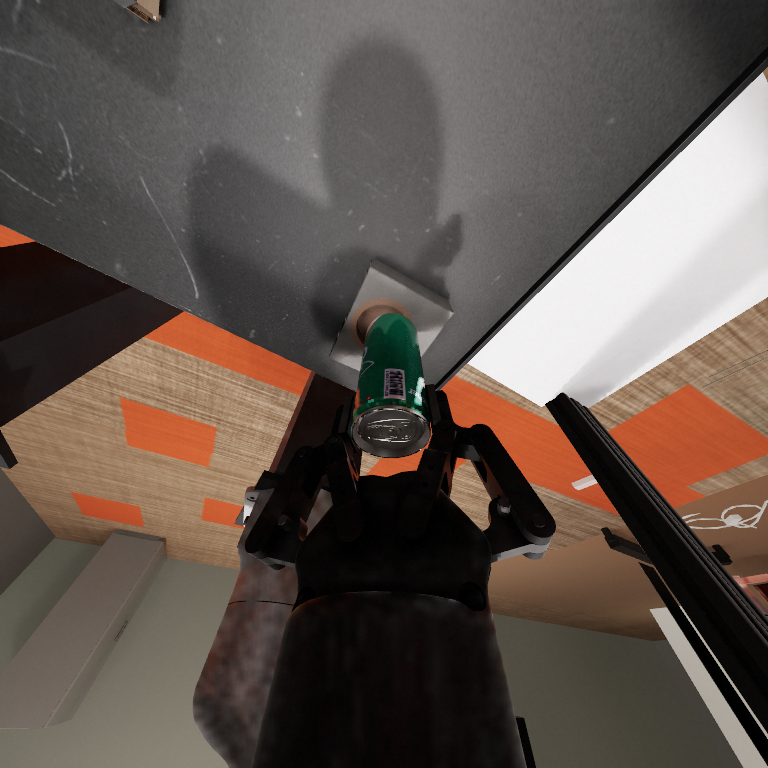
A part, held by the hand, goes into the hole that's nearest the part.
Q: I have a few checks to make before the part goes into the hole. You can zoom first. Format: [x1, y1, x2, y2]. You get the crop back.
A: [290, 290, 500, 500]
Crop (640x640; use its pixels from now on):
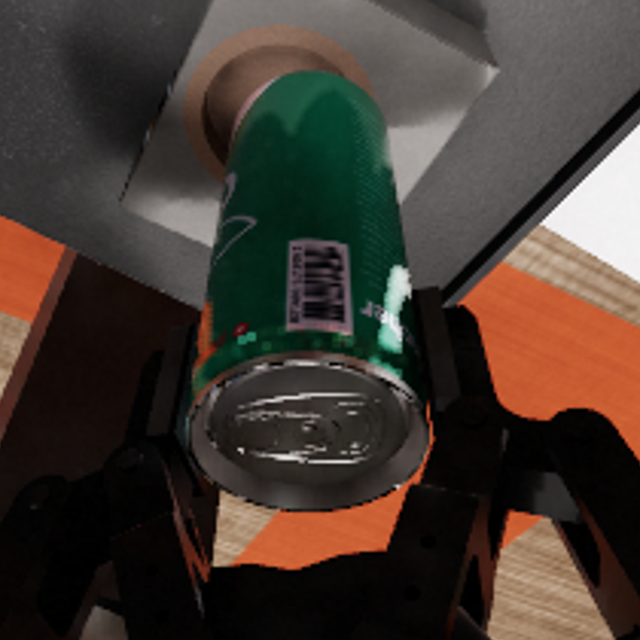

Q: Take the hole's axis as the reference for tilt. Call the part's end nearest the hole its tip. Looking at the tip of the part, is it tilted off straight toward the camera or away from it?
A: Toward

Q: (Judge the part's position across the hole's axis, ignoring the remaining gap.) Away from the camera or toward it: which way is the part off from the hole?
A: toward
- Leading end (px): [309, 132]
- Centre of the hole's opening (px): [280, 120]
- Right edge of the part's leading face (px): [378, 135]
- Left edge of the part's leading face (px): [241, 129]
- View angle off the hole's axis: 27°
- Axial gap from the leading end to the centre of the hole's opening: 14.8 mm
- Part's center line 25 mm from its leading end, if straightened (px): [309, 170]
